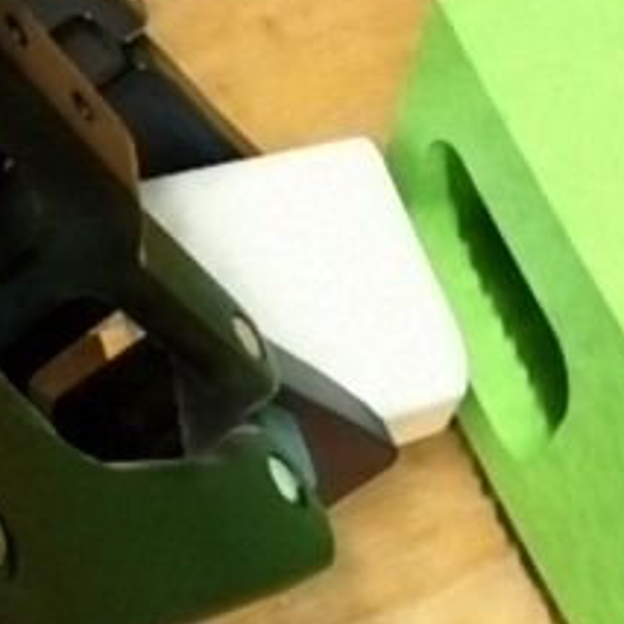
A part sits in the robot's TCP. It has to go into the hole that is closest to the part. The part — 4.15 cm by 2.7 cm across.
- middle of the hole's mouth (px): [479, 302]
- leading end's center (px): [396, 285]
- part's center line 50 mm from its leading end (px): [61, 372]
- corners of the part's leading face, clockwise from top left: [363, 114], [479, 372], [433, 448], [331, 214]
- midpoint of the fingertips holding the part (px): [274, 346]
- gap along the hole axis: 3 mm
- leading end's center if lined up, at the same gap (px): [457, 308]
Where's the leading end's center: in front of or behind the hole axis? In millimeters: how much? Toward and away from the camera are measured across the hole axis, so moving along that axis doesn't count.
behind, 20 mm
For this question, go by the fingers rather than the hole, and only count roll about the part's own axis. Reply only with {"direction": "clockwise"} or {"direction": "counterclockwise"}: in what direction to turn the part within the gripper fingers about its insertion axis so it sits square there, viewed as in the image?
{"direction": "counterclockwise"}
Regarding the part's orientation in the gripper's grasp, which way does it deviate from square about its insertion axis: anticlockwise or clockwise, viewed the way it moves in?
Clockwise
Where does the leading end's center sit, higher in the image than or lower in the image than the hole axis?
higher
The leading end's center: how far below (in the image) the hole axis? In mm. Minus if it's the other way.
-5
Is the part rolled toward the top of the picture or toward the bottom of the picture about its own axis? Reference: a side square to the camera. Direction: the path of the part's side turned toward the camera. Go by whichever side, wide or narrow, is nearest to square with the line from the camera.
up
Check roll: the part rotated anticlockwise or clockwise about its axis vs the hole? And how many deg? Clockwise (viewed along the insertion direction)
clockwise, 6°
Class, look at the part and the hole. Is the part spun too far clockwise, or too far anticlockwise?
clockwise
